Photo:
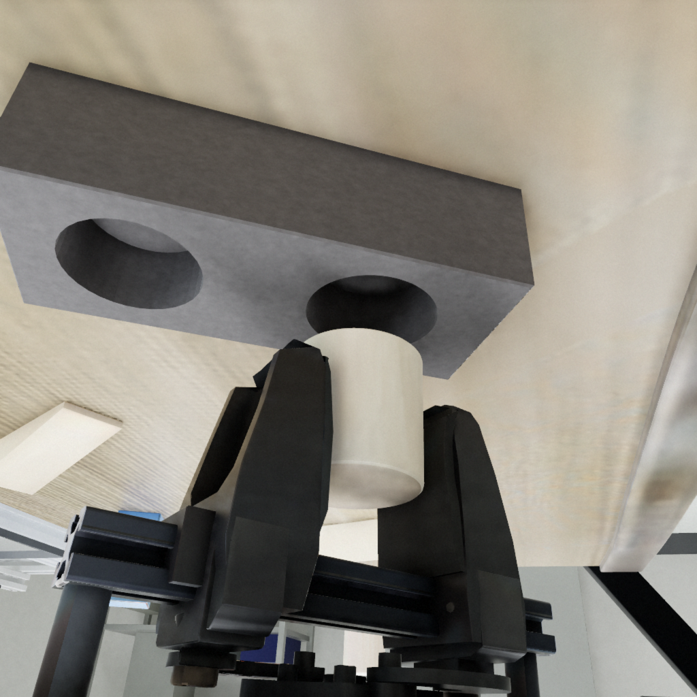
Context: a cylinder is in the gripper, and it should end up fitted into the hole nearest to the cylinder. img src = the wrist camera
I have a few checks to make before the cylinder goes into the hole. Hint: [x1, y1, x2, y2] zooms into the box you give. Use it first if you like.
[200, 180, 610, 590]
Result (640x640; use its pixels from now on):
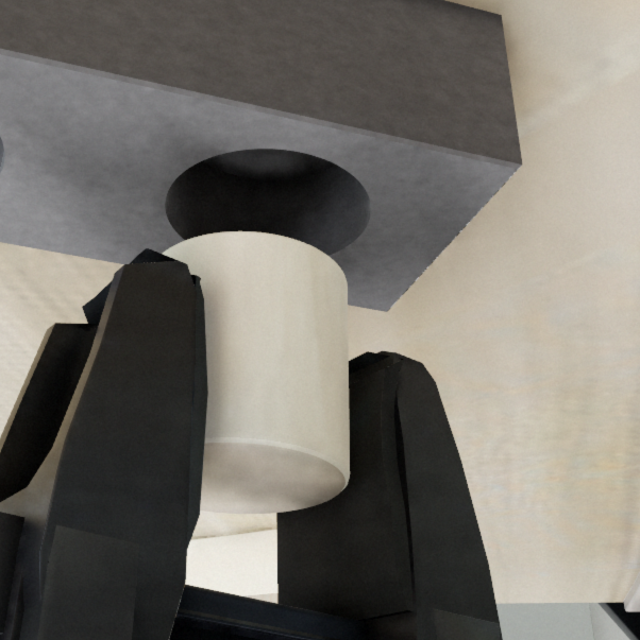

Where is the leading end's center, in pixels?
[247, 284]

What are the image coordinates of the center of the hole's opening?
[267, 212]

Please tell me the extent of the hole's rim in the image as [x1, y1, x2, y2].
[165, 149, 370, 265]

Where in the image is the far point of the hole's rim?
[264, 265]

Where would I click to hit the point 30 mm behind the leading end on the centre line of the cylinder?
[237, 482]

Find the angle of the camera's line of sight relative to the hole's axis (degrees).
56°

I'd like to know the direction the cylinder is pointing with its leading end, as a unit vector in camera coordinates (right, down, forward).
[0.05, -0.85, 0.52]

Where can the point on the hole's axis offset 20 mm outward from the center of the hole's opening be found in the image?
[263, 326]

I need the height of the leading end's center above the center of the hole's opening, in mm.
14.0 mm

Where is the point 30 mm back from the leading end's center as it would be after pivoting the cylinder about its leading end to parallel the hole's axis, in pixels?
[238, 483]

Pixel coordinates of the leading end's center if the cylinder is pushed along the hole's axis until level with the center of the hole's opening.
[250, 206]

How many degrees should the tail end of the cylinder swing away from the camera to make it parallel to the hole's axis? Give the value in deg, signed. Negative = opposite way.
0

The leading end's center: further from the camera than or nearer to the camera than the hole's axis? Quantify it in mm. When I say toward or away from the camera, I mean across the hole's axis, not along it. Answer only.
nearer, 1.6 mm

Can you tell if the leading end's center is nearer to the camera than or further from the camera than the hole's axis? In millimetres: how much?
nearer, 1.6 mm

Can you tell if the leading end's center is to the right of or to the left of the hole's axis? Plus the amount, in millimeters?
left, 2.7 mm
